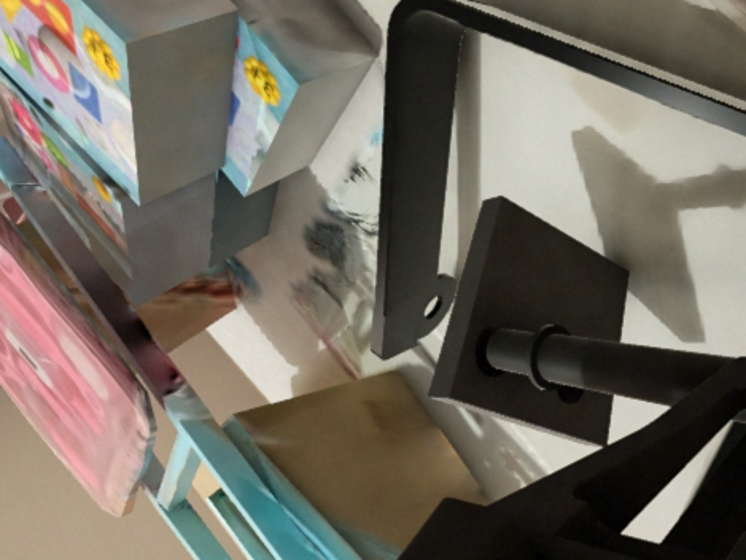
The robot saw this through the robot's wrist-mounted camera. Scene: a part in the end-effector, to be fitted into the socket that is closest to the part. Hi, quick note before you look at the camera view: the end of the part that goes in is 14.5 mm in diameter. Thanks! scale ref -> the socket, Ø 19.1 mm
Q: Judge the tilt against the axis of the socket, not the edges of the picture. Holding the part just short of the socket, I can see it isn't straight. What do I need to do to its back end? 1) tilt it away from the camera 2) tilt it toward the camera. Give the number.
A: 1

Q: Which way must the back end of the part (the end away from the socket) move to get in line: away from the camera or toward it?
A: Away from the camera

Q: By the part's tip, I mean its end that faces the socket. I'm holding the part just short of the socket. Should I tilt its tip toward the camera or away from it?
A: Toward the camera.

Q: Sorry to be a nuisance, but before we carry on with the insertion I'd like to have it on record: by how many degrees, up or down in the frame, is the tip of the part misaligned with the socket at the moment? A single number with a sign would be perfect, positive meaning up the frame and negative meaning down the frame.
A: +7°

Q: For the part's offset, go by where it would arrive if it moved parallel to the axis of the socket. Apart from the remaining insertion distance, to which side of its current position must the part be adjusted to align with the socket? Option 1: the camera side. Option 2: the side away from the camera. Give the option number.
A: 2
